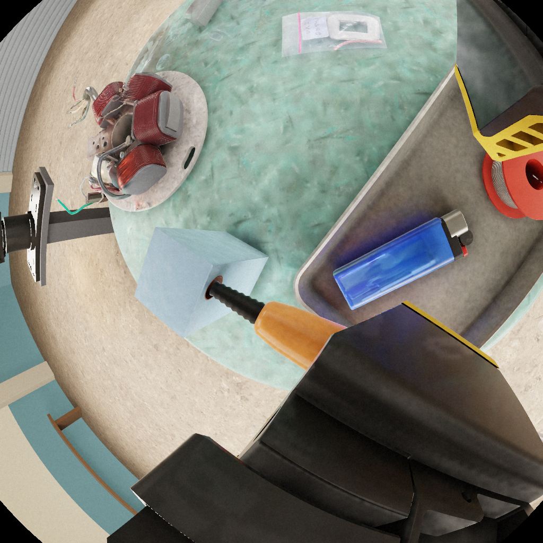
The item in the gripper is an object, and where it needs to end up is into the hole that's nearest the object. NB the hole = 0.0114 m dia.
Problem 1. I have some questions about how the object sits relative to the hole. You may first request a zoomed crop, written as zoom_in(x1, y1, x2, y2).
zoom_in(180, 230, 300, 350)
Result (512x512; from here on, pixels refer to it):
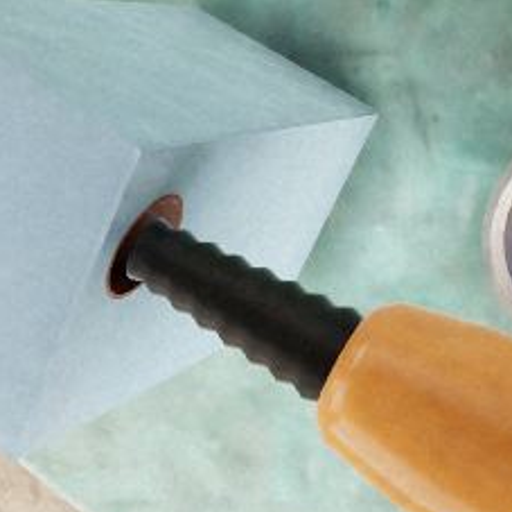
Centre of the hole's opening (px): (145, 247)
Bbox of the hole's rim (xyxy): [109, 198, 180, 294]
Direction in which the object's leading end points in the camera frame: [-0.87, -0.45, 0.20]
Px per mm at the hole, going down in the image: 9.8
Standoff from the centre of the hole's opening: 1.1 mm
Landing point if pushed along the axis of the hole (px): (134, 240)
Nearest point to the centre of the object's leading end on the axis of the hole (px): (153, 252)
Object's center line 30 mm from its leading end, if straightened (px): (398, 413)
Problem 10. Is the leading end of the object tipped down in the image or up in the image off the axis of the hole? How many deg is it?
Down, 3°
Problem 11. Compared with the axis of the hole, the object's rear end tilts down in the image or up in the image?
Up
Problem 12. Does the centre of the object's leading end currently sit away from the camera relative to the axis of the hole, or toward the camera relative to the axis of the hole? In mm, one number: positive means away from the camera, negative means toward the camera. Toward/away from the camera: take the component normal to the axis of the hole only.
-3.4
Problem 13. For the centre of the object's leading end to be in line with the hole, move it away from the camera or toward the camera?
Away
